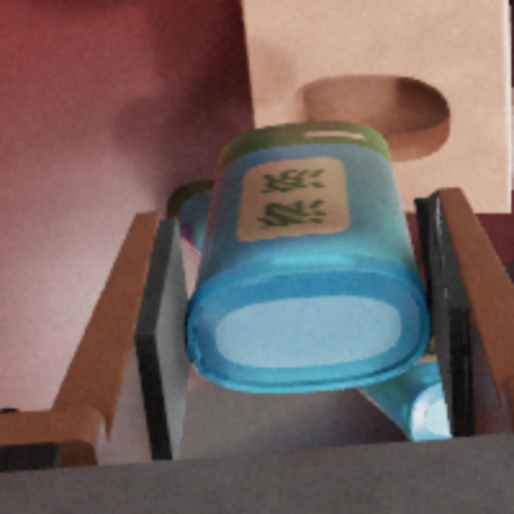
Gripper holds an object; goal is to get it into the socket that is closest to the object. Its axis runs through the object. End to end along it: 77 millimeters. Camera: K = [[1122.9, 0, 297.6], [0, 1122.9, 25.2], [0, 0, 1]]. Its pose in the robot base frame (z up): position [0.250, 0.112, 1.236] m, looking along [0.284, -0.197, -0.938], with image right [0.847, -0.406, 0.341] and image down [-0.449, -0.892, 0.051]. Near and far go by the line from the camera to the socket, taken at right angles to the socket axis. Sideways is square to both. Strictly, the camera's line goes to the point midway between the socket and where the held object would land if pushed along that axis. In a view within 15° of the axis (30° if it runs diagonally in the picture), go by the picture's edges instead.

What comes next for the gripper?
Tilt the object's tail end 9 degrees to the left and 8 degrees further from the camera, pivoting on its leading end. Move the object 10 mm to the right. Then guide it straight in.
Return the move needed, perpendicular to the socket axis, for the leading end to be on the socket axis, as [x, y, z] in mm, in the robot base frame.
[5.7, -6.6, 3.9]
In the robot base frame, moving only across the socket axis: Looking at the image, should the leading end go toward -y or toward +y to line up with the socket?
-y
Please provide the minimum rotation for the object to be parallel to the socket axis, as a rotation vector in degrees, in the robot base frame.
[-1, -13, 0]
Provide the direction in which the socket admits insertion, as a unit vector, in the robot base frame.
[0.57, 0.00, -0.82]
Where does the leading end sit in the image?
(304, 165)
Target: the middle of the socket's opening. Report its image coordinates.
(367, 119)
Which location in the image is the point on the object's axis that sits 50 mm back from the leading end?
(306, 260)
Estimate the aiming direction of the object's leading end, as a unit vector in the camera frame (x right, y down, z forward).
[0.00, -0.23, 0.97]
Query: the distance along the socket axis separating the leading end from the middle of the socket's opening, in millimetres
38 mm
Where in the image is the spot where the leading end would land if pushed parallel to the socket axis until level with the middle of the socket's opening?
(333, 105)
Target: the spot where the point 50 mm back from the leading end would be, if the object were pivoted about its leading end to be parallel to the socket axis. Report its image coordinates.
(252, 277)
